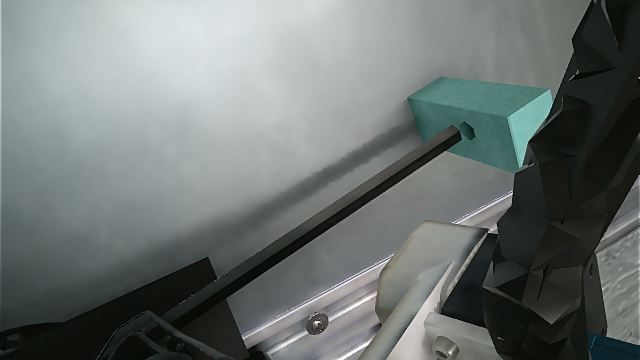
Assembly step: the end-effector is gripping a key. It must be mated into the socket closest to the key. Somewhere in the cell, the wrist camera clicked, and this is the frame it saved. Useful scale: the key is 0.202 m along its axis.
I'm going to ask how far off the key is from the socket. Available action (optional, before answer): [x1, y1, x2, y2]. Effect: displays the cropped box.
[390, 80, 510, 200]
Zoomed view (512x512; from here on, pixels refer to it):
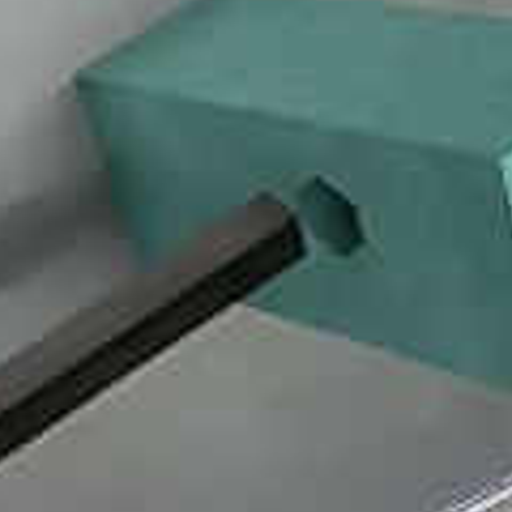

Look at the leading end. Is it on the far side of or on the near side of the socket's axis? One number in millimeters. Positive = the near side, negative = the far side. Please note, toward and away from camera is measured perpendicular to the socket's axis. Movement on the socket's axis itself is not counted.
-2

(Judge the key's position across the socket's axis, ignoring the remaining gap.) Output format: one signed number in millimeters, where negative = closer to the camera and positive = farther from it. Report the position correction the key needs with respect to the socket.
-2

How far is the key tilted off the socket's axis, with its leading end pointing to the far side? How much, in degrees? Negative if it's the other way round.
0

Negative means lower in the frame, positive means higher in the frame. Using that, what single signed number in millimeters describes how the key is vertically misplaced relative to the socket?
+2 mm

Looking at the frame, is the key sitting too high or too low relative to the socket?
Too high

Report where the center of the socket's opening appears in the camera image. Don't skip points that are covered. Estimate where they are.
(330, 217)

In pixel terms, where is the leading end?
(276, 228)

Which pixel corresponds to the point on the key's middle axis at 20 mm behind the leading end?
(129, 326)

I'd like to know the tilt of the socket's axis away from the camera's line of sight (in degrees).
58

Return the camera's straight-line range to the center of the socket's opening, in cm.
21.3 cm

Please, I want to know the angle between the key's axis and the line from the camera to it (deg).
59

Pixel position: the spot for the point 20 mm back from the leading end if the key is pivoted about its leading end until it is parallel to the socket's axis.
(127, 326)

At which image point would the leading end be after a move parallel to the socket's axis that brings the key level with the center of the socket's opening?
(311, 205)

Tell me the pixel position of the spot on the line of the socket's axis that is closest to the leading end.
(295, 240)
